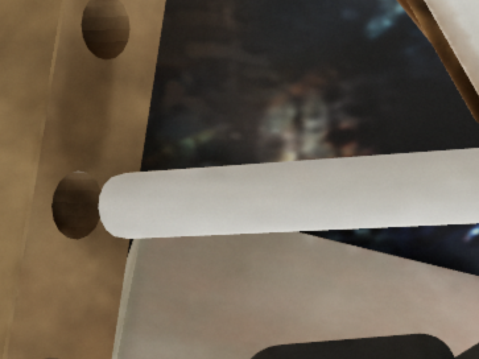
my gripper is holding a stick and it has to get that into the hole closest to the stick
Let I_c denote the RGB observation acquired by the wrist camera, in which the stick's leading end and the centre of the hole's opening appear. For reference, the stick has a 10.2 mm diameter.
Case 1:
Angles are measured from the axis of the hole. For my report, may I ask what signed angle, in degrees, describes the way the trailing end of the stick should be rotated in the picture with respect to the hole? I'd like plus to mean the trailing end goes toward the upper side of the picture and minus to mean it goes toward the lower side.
-3.9°
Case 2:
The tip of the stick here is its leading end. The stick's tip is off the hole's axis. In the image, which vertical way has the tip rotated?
Down
